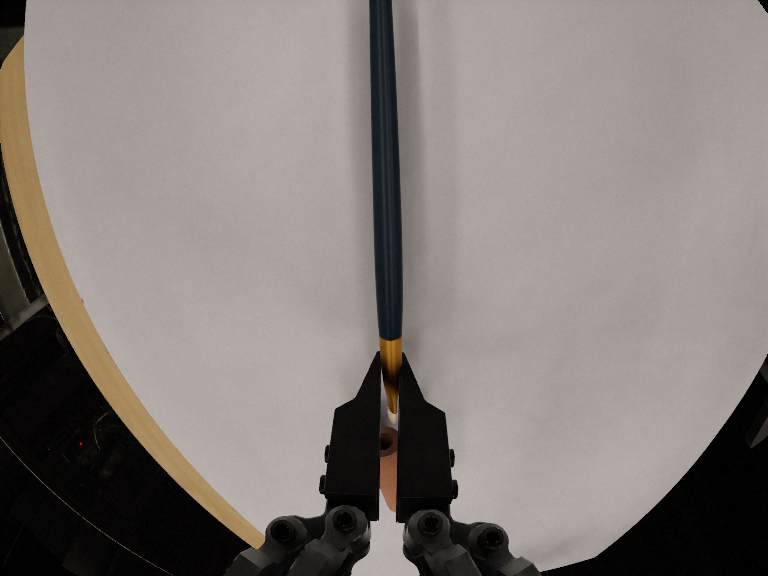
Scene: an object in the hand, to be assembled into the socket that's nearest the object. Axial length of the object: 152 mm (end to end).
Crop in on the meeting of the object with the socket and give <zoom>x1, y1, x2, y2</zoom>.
<zoom>340, 380, 440, 480</zoom>
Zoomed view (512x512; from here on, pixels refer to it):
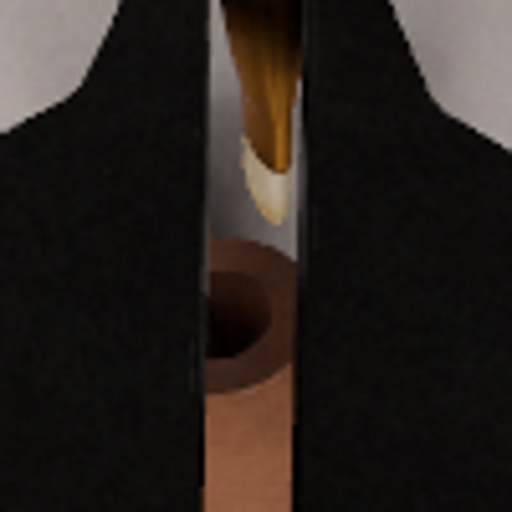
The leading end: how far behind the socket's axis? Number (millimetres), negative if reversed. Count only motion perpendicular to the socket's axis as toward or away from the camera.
6.6
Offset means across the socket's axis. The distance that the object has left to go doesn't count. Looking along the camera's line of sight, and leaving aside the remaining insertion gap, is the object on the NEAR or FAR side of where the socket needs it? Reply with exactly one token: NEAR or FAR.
FAR
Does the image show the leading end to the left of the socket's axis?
no
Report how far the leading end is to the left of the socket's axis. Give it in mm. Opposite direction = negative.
-5.8
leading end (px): (268,214)
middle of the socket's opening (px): (217,314)
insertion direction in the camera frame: [0.16, 0.87, 0.46]
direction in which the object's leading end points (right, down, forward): [0.03, 0.89, 0.46]
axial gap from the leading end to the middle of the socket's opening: 2.5 mm
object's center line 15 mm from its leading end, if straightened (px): (238,89)
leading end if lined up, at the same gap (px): (212,296)
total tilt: 8°
